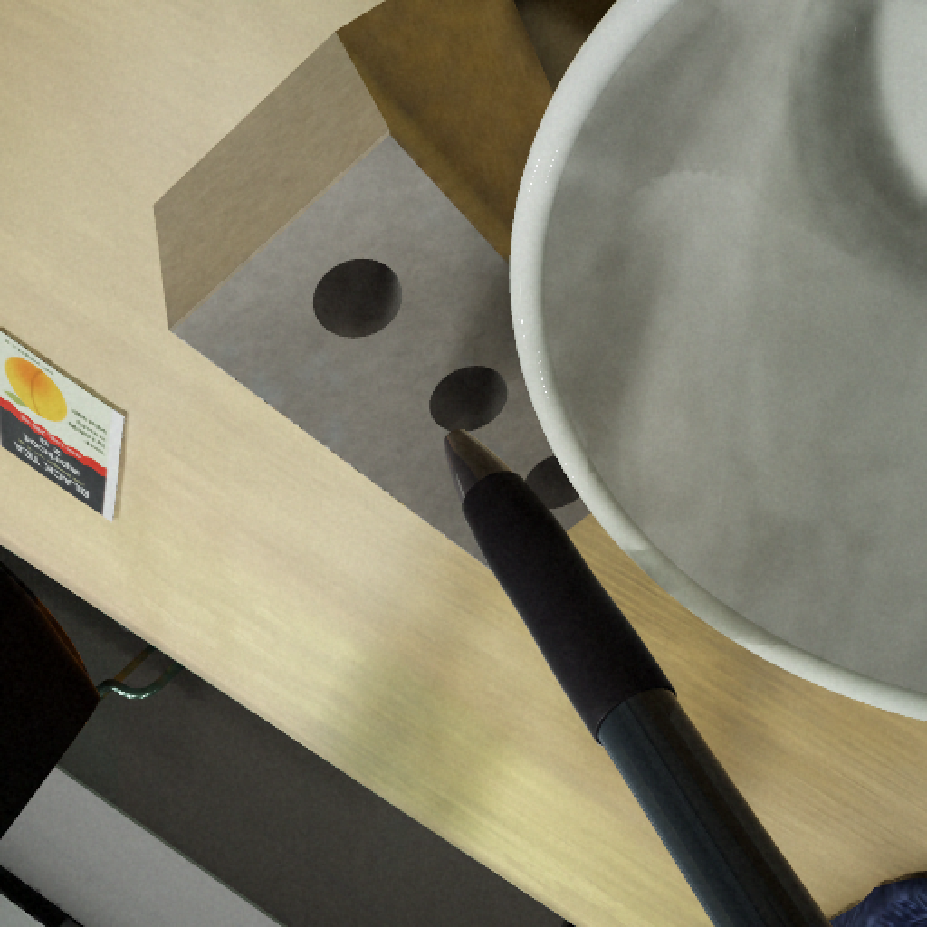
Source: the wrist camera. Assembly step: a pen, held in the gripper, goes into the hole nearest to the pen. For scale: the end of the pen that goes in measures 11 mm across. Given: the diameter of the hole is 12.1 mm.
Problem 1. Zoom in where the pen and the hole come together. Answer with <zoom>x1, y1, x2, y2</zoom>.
<zoom>190, 320, 570, 700</zoom>
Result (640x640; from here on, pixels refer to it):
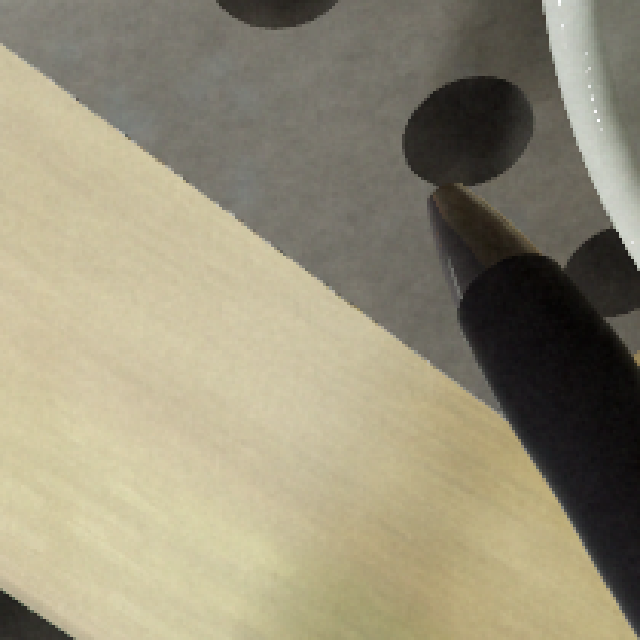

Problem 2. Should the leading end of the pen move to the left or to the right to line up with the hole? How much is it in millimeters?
4.2 mm right

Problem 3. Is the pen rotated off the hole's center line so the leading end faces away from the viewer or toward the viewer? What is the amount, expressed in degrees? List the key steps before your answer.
Leading end at (446, 198)
30 mm back along its center line: (597, 433)
If it were straight, that would be at (551, 441)
The difference has a component of 14.8 px away from the viewer
At about 8.44 px/mm, that's 14.8 / 8.44 = 1.8 mm
Its back end leans asin(1.8 / 30) = 3° that way, so its leading end points toward the viewer
Final answer: 3 degrees toward

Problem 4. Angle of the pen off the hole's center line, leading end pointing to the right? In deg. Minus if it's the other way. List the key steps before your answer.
Leading end at (446, 198)
30 mm back along its center line: (597, 433)
If it were straight, that would be at (551, 441)
The difference has a component of 44.9 px to the right
At about 13.16 px/mm, that's 44.9 / 13.16 = 3.4 mm
Its back end leans asin(3.4 / 30) = 7° that way, so its leading end points to the left
Final answer: -7

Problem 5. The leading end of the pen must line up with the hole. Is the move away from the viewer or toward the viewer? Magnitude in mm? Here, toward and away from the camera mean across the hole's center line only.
2.9 mm toward

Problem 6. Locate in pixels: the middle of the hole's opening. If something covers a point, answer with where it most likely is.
(469, 133)

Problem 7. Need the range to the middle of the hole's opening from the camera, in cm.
15.6 cm

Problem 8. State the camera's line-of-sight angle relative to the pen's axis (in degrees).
45

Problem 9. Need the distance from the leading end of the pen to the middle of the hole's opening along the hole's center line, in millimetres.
3.3

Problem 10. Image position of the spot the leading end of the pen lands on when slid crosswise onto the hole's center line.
(479, 155)

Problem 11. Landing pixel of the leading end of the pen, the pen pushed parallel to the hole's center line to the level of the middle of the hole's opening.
(436, 176)
